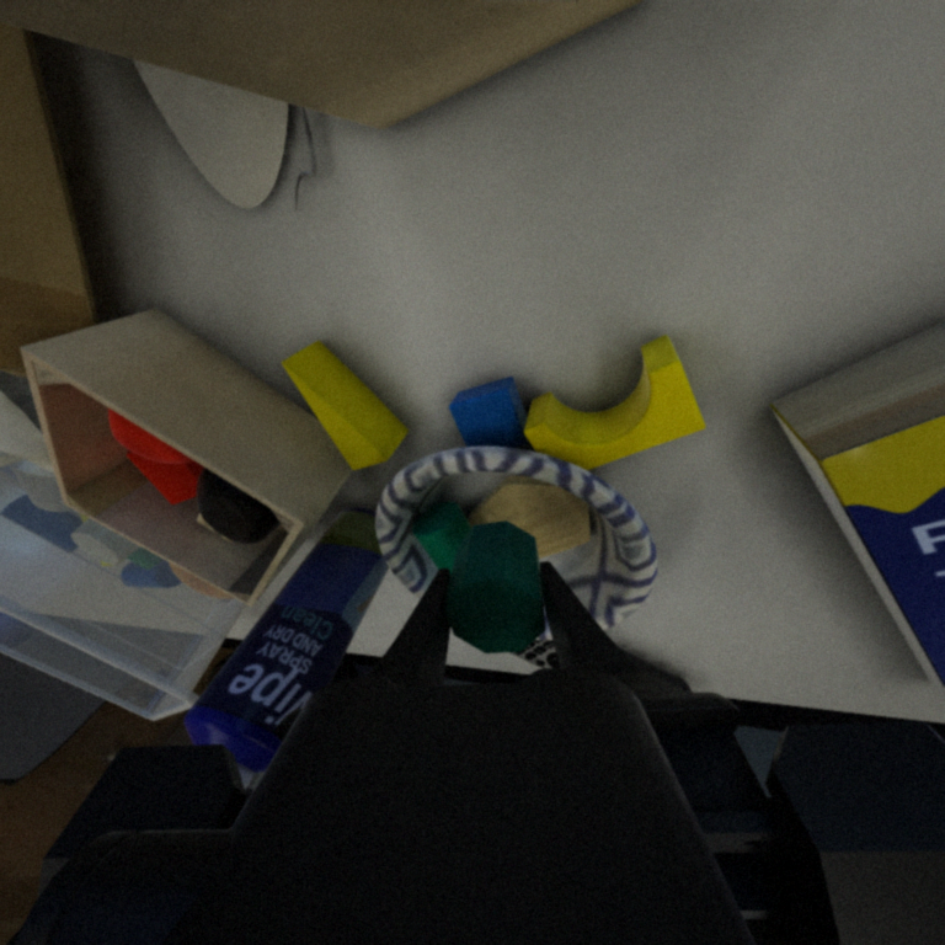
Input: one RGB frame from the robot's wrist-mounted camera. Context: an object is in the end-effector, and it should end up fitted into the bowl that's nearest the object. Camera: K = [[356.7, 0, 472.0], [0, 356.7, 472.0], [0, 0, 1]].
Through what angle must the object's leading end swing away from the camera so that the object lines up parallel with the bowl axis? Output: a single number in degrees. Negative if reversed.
-14
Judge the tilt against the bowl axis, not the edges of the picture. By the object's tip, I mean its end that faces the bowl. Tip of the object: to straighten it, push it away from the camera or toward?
Toward
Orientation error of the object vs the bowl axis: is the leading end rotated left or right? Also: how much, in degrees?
7° left
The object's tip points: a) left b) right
a
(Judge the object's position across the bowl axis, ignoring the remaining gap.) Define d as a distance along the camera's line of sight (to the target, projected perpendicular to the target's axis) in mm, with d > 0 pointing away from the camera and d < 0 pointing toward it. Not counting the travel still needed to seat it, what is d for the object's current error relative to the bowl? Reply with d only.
-20.9
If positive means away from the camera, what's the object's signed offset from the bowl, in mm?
-20.9 mm
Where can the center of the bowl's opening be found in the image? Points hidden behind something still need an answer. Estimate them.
[501, 566]
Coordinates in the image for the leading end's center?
[498, 554]
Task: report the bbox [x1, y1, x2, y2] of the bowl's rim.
[390, 472, 631, 632]
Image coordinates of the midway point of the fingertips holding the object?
[491, 573]
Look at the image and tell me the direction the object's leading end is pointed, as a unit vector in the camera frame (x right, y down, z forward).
[0.09, -0.42, 0.90]
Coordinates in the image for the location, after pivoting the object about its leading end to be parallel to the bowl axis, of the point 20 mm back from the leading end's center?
[490, 589]
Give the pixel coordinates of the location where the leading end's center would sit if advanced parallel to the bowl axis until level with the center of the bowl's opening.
[501, 540]
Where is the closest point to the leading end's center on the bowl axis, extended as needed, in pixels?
[498, 580]
